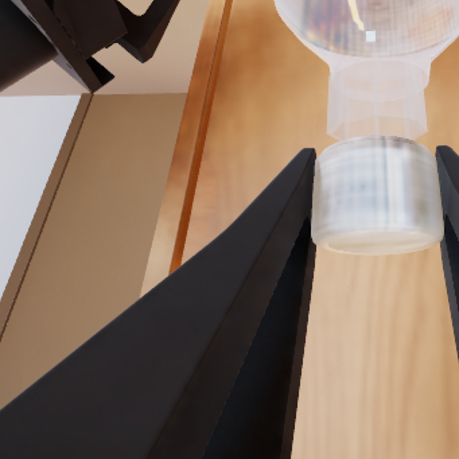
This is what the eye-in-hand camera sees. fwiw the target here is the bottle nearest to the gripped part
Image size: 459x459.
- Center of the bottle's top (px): [376, 132]
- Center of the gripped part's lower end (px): [375, 157]
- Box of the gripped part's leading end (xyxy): [319, 132, 430, 177]
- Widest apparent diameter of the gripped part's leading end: 111 px
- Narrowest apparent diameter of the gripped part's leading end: 44 px
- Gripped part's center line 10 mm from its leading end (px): [376, 199]
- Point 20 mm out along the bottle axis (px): [378, 223]
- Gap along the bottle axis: 4.8 mm
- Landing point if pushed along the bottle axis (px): [375, 138]
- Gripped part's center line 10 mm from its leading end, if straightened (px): [376, 200]
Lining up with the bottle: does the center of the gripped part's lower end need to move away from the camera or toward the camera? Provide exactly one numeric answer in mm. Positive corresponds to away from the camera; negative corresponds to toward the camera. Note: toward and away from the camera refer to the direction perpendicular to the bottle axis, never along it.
-4.8
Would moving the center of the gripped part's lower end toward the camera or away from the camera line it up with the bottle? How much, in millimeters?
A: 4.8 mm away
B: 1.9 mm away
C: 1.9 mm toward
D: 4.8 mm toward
D
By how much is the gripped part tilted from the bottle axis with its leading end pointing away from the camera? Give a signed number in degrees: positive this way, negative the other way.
+8
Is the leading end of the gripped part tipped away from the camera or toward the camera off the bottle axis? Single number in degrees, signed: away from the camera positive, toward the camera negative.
+8
